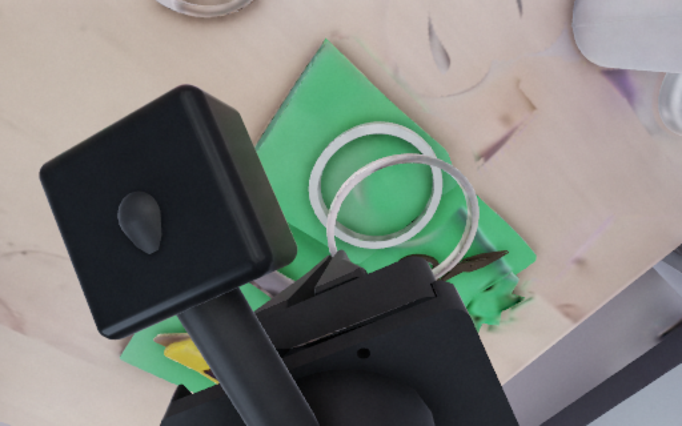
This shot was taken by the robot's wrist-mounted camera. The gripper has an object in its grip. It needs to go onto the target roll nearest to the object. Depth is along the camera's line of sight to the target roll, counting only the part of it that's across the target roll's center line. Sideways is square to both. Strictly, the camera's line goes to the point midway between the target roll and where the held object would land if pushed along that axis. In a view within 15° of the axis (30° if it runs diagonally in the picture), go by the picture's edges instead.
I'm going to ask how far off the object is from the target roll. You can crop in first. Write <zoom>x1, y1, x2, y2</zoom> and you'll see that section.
<zoom>250, 60, 570, 380</zoom>
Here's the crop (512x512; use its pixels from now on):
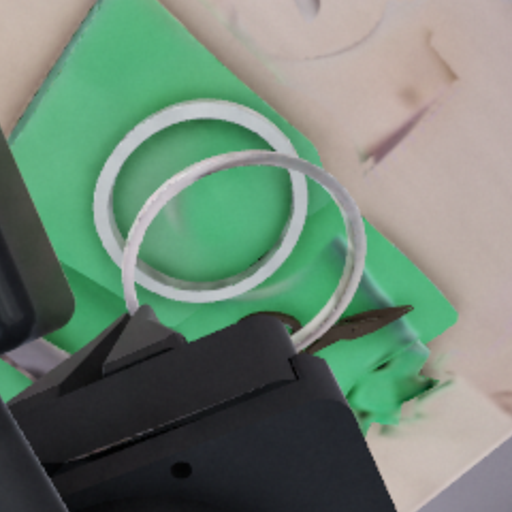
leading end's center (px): (240, 268)
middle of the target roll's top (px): (201, 210)
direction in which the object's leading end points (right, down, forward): [-0.05, -0.42, 0.90]
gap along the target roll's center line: 0.0390 m
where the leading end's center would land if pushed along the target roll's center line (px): (221, 226)

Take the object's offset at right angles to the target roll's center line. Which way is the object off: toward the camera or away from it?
Away from the camera, 9.6 mm.
